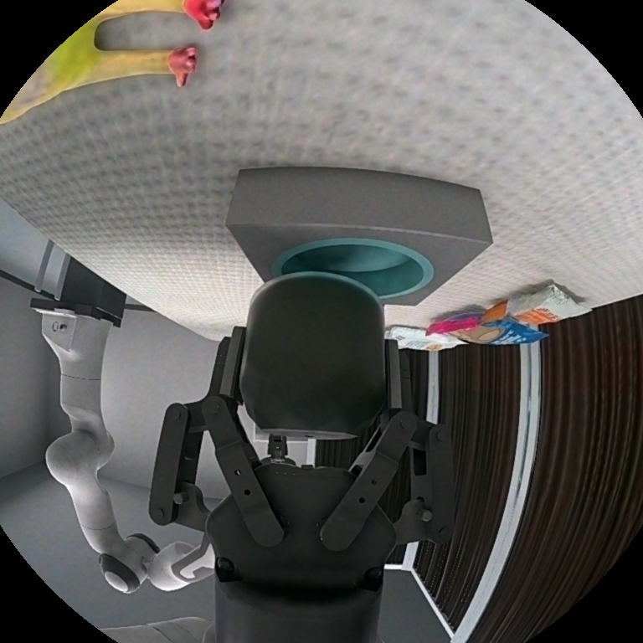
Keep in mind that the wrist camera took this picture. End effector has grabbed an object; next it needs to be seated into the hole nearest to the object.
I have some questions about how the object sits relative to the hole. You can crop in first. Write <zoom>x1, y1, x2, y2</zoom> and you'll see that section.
<zoom>170, 190, 470, 490</zoom>
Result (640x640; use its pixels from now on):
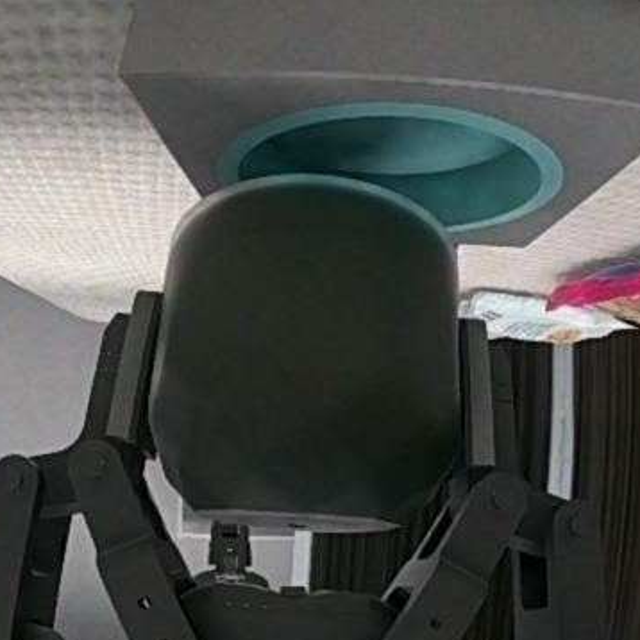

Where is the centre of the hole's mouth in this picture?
(389, 186)

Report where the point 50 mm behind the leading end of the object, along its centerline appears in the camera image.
(302, 456)

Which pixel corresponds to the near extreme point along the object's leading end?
(305, 173)

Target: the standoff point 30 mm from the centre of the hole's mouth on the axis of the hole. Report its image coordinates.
(386, 302)

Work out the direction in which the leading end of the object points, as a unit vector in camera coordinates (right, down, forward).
[0.04, -0.86, 0.50]

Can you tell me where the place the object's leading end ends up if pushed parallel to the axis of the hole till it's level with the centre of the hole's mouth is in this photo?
(316, 197)

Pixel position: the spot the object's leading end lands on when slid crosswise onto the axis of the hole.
(387, 263)

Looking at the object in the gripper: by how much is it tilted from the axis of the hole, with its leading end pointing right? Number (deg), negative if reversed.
-1

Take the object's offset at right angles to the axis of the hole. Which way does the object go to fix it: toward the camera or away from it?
Toward the camera, 10.2 mm.

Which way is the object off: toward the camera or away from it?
Away from the camera, 10.2 mm.

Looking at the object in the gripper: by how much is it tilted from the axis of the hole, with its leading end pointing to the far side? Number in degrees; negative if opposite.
19

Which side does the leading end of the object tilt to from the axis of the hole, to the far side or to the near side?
Far side

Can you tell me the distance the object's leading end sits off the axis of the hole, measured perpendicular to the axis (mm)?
21.7 mm
